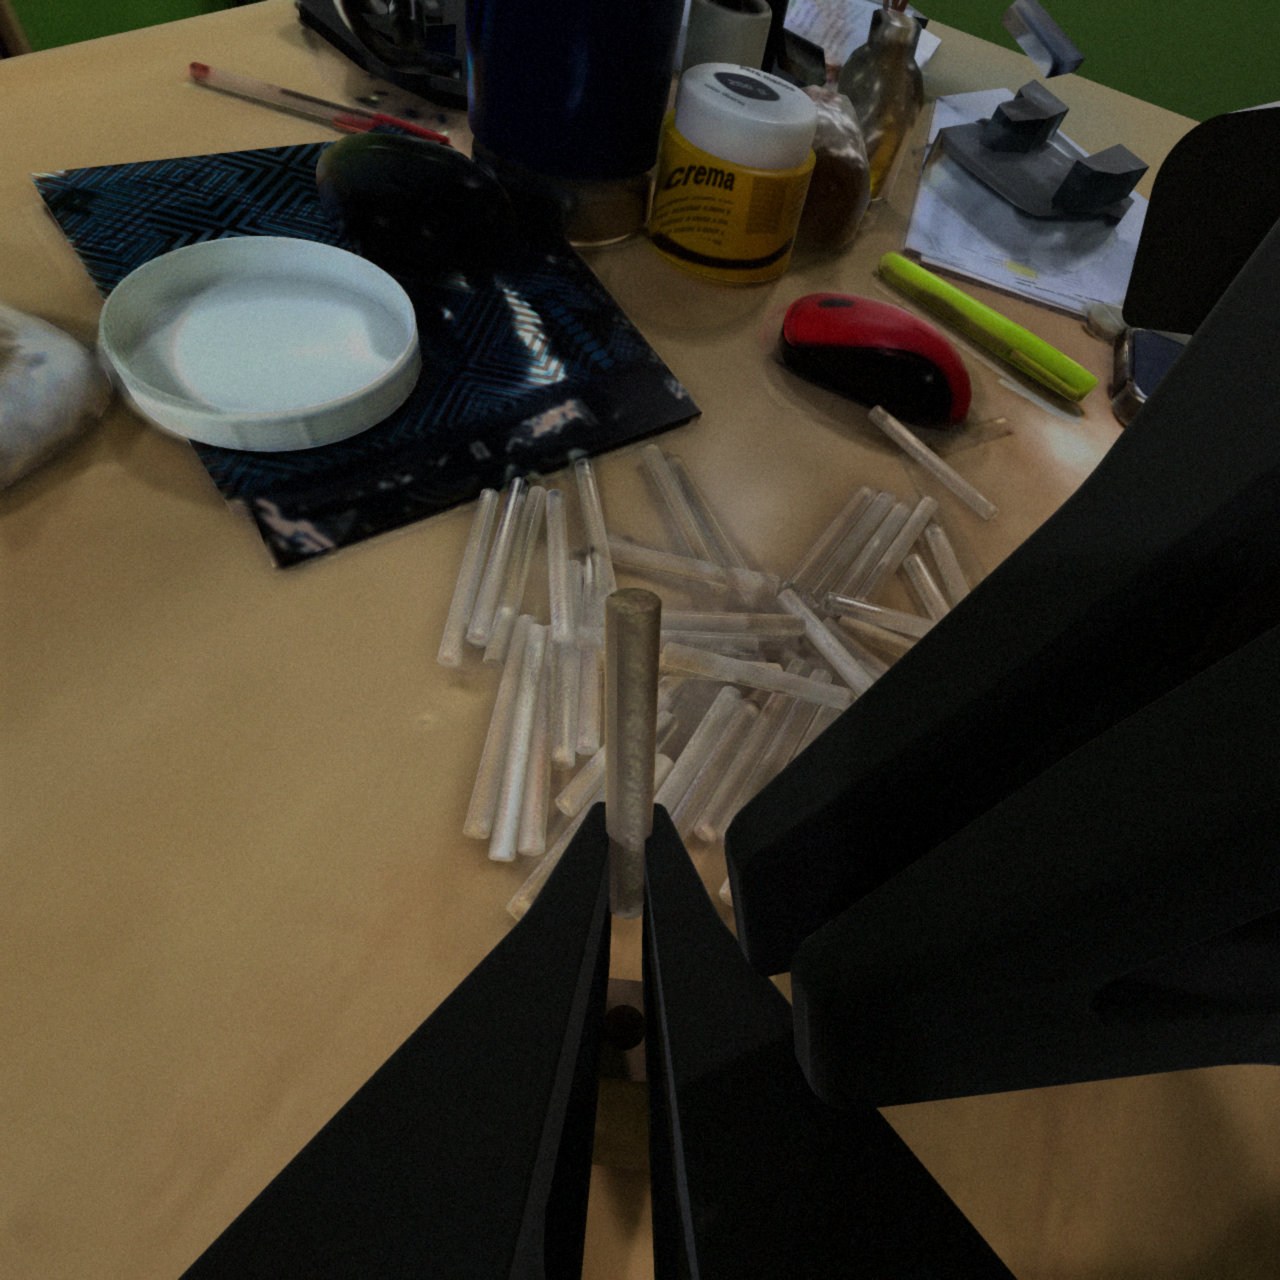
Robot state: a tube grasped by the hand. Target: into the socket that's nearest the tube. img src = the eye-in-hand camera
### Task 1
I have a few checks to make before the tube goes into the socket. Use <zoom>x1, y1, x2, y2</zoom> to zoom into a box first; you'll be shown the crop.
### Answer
<zoom>390, 750, 800, 1160</zoom>
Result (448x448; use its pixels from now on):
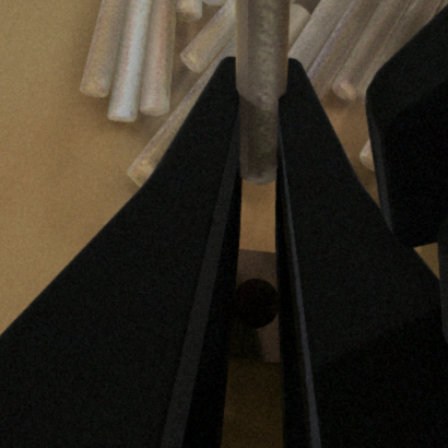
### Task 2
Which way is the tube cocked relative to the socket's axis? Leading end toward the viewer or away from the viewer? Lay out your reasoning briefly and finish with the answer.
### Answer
If it were straight, the tube would be seen about 35° from end-on
It's seen about 38° from end-on
Its rear end leans 38 - 35 = 3° away from the viewer, so its leading end points toward the viewer
Final answer: toward
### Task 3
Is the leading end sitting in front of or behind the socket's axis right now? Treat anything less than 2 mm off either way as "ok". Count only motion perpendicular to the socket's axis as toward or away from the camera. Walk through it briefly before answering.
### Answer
Leading end at (260, 166), socket at (255, 302)
Gap along the axis ≈ 26.4 mm
Pushed straight in, it lands at (256, 264)
Its miss has a component of 37.6 px away from the viewer
Scale that way ≈ 6.33 px/mm
Offset = 37.6 / 6.33 = 5.9 mm
Final answer: behind
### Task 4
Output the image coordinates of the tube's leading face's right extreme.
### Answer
(283, 167)
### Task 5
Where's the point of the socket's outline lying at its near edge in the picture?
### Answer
(254, 328)
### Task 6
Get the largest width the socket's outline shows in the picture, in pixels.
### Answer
51 px
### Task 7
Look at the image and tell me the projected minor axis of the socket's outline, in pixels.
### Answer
47 px
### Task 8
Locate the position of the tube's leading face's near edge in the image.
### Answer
(259, 187)
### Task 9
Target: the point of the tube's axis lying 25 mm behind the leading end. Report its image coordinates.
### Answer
(262, 35)
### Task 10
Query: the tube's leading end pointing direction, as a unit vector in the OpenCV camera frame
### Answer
[-0.02, 0.87, 0.49]
